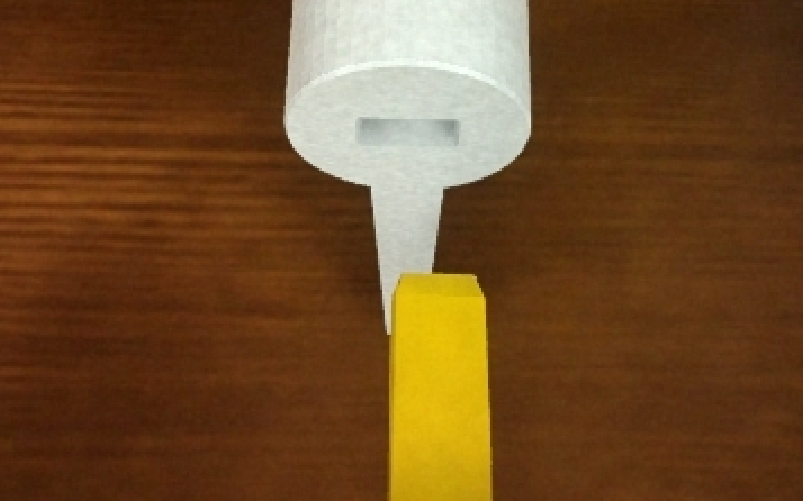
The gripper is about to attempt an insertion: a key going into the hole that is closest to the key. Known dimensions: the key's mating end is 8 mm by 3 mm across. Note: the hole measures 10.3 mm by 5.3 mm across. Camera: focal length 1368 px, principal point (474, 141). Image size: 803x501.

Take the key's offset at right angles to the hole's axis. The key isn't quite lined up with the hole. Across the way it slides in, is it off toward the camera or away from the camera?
toward
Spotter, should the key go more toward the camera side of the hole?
No
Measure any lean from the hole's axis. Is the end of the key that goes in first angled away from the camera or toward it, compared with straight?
away
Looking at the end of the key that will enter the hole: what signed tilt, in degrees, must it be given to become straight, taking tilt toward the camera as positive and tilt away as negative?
10°
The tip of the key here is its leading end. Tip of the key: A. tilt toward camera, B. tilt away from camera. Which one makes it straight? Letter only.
A
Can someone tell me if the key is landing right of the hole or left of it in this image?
It's landing right of it.
